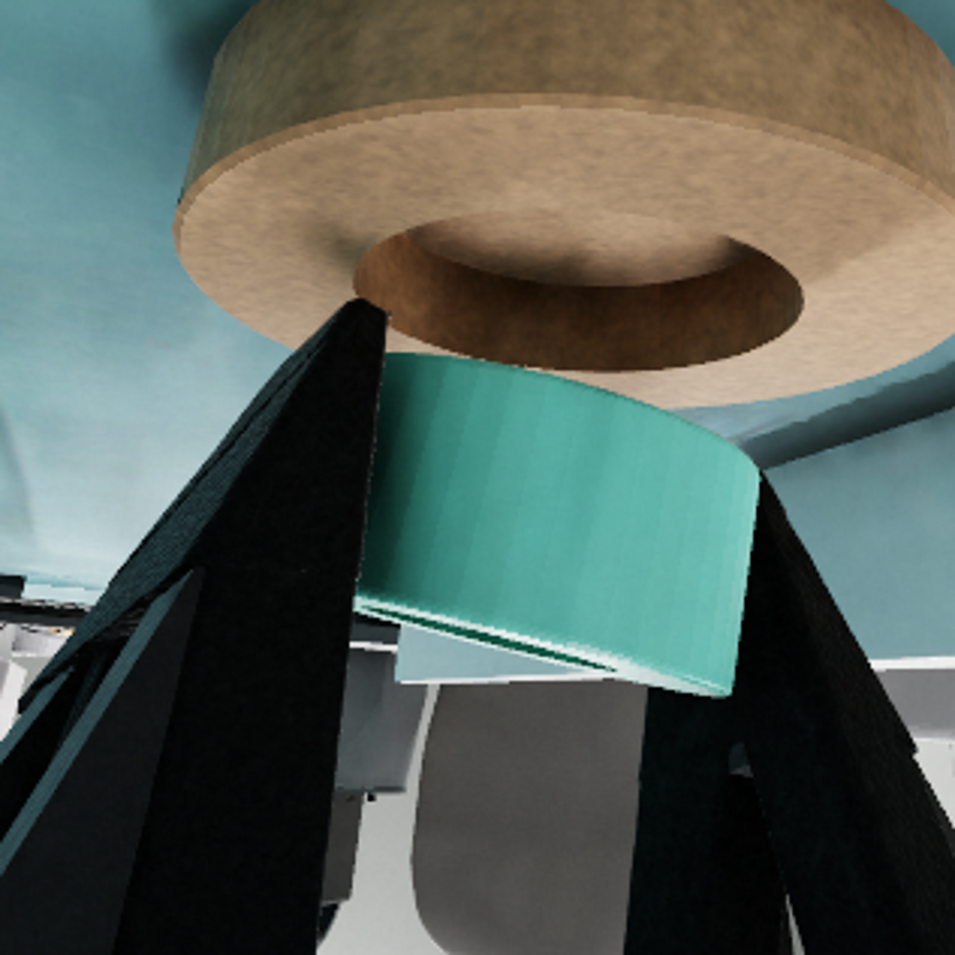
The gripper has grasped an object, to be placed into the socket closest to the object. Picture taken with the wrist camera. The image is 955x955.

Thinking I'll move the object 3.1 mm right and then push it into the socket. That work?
Not yet. Tilt the object's back end 10° right, pivoting on its leading end. Then make that move, and guide it straight in.
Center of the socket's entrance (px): (576, 305)
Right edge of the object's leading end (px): (757, 480)
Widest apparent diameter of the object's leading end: 448 px
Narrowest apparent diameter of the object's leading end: 100 px
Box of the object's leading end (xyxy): [324, 349, 760, 493]
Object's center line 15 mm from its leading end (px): (500, 592)
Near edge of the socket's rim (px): (585, 209)
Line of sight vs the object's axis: 78°
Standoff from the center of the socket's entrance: 13.4 mm
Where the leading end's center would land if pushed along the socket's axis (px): (547, 300)
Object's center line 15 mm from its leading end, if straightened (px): (528, 596)
